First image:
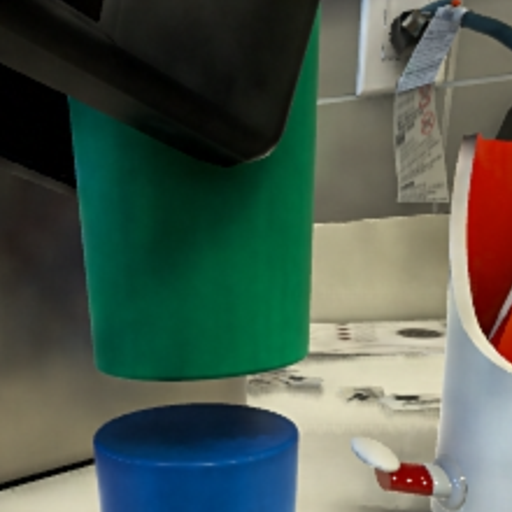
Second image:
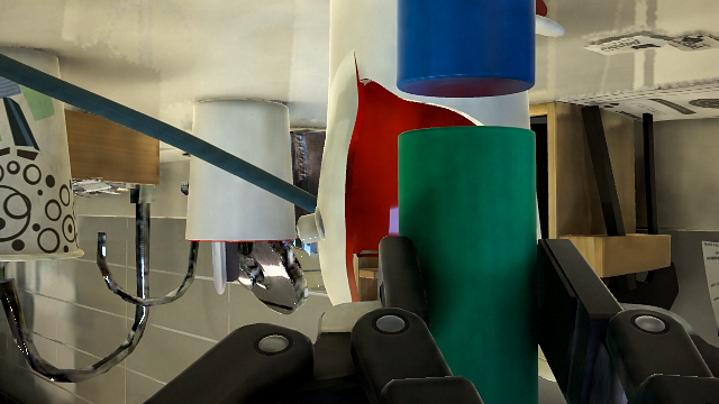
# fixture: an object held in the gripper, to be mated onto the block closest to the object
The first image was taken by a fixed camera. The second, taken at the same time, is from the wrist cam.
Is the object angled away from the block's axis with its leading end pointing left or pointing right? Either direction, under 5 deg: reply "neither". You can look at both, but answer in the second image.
neither
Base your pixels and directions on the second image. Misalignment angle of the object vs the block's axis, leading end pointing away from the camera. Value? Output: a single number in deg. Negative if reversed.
0
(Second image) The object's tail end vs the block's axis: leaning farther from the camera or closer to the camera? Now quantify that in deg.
0 deg
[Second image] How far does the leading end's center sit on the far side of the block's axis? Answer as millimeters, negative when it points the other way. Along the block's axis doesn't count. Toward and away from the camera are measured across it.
+1.7
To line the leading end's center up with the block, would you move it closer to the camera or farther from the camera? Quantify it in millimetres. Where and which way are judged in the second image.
1.7 mm closer
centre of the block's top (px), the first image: (193, 427)
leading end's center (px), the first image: (198, 360)
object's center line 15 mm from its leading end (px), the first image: (194, 247)
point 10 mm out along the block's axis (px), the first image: (191, 359)
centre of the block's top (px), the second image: (464, 88)
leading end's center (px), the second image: (465, 133)
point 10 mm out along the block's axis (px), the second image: (464, 134)
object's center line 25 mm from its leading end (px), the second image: (466, 247)
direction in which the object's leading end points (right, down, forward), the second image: [-0.01, -1.00, 0.02]
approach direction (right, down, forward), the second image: [0.01, -1.00, 0.01]
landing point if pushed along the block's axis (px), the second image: (466, 89)
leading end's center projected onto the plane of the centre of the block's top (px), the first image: (200, 424)
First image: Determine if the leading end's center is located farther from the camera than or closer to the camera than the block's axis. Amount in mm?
1.3 mm farther
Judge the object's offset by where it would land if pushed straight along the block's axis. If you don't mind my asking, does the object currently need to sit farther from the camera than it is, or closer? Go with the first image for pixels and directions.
closer
